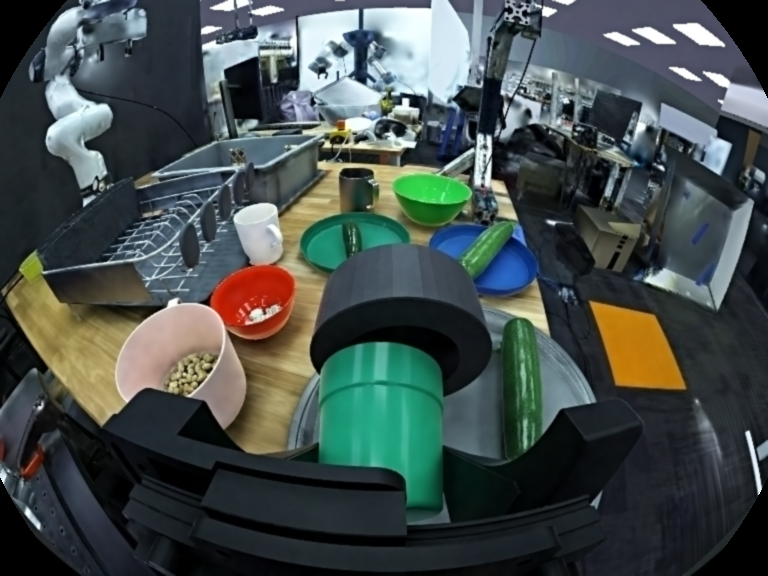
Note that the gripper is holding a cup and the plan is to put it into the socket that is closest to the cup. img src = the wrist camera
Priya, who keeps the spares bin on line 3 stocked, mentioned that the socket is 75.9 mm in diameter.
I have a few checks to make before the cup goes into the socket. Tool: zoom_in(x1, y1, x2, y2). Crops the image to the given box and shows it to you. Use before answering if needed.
zoom_in(290, 300, 550, 560)
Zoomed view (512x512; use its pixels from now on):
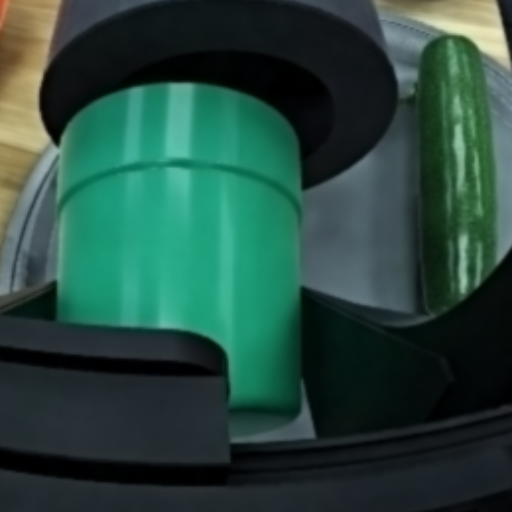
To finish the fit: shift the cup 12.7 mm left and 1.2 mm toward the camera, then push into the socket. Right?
Not yet. That move goes the wrong way. Swing the cup's tail end 4 degrees away from the camera, pivoting on its leading end. Shift the cup 12.7 mm right and 1.2 mm toward the camera. Then push it straight in.
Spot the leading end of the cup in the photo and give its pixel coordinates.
[179, 160]
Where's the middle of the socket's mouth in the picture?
[219, 127]
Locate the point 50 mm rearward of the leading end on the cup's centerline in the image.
[178, 309]
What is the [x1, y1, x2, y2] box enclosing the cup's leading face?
[60, 80, 298, 218]
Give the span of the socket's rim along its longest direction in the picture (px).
234 px
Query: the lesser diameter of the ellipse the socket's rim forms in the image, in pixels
132 px
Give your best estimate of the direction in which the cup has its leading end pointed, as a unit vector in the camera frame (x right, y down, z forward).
[0.00, -0.60, 0.80]
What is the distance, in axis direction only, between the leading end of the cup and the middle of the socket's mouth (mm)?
12.0 mm
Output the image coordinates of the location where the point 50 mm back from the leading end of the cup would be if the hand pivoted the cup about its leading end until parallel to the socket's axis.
[175, 314]
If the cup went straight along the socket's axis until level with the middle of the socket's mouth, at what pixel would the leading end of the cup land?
[180, 129]
